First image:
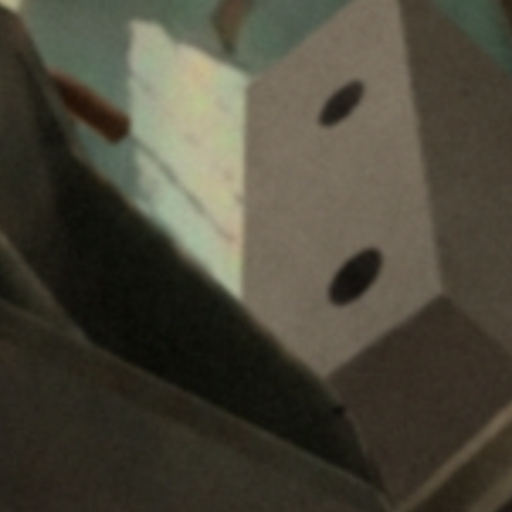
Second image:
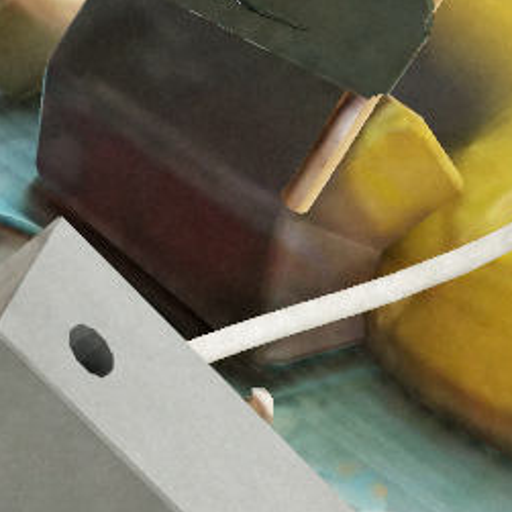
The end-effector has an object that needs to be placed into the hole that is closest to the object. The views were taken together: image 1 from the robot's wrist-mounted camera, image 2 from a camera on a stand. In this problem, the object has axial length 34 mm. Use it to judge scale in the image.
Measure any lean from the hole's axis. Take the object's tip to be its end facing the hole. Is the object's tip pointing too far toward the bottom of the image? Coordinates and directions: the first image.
No

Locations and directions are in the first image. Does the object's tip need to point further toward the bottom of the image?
Yes

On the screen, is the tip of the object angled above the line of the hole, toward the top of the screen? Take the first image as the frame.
Yes

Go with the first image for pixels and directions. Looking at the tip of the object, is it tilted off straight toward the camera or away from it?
Away

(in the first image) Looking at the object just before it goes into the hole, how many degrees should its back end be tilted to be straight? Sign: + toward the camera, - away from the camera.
-14°

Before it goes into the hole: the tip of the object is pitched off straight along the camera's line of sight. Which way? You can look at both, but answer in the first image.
Away from the lens

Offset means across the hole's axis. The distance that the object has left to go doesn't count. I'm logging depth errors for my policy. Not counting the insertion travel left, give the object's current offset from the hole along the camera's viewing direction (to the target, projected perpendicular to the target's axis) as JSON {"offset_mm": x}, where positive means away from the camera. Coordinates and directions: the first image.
{"offset_mm": 6}

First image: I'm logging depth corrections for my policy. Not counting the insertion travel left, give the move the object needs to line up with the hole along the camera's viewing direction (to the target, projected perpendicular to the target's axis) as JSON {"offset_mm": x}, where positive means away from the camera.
{"offset_mm": -6}

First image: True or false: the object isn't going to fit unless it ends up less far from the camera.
True

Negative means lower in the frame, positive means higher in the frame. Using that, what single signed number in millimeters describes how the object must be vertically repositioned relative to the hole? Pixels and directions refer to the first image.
+5 mm
